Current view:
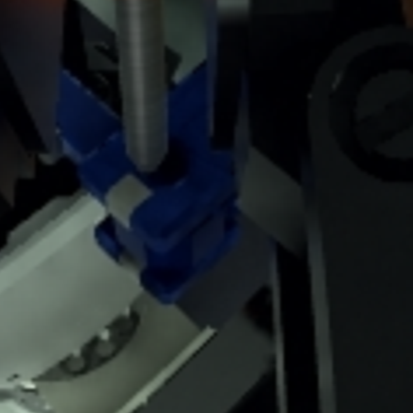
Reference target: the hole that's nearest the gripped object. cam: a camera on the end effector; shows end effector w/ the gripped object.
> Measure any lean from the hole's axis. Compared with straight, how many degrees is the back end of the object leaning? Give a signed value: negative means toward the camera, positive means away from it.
+14°
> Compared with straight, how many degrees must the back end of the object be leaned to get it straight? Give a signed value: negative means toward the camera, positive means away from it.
-14°
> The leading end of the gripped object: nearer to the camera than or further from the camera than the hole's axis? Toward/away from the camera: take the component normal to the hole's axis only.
Nearer
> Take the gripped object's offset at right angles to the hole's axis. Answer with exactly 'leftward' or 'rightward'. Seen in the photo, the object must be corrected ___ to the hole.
rightward
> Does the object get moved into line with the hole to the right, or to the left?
right
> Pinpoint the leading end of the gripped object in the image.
(148, 167)
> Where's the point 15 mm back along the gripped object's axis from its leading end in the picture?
(143, 91)
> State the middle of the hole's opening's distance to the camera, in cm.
11.9 cm
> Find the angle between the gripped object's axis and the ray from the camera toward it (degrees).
44
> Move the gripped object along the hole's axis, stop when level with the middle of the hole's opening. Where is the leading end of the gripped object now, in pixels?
(148, 174)
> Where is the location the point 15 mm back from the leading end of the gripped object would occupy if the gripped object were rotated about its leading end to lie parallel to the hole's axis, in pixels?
(142, 110)
